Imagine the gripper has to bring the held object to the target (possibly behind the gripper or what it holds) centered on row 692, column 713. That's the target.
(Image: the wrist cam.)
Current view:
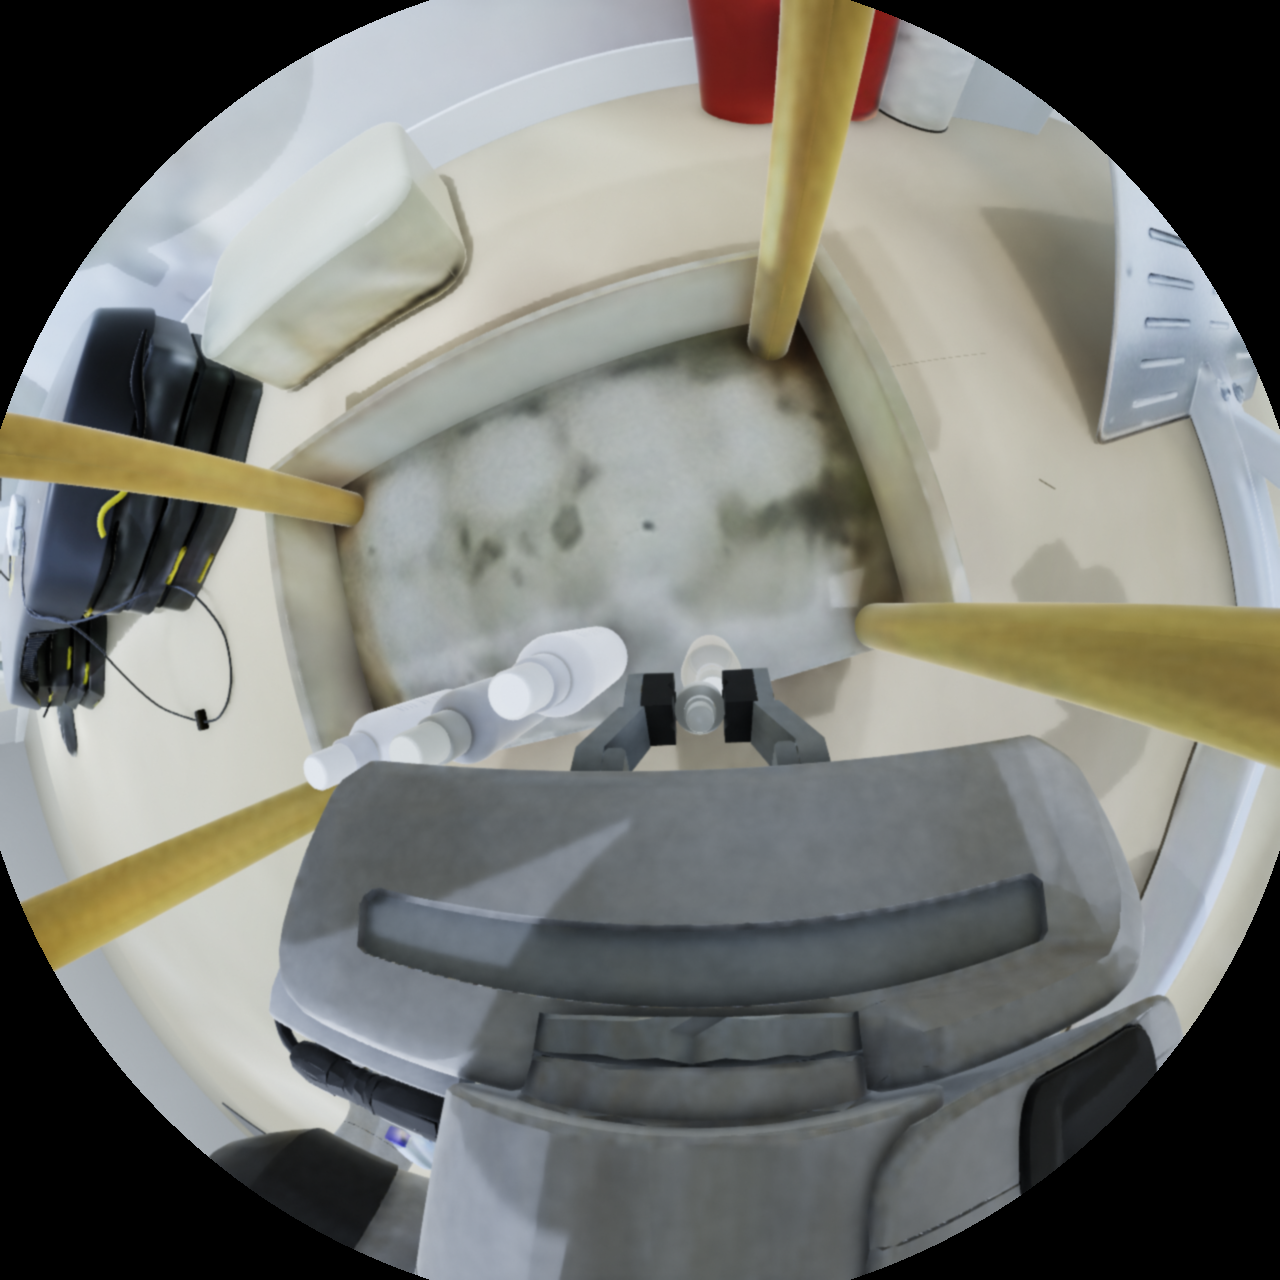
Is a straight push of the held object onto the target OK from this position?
Not yet. Tilt the held object's tail end 4 degrees toward the bottom of the picture, pivoting on its leading end. Shift the held object 4.4 mm right and 3.4 mm toward the top of the picture. Then slide it straight on.
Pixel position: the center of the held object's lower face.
[699, 704]
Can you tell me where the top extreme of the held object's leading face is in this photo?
[700, 680]
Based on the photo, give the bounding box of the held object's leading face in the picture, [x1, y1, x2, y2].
[676, 680, 723, 726]
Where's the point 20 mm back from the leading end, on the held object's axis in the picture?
[700, 713]
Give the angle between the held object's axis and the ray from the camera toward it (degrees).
8 degrees
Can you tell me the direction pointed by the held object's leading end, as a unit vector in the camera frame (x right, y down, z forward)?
[0.12, 0.00, 0.99]
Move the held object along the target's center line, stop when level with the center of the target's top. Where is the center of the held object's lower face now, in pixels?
[699, 702]
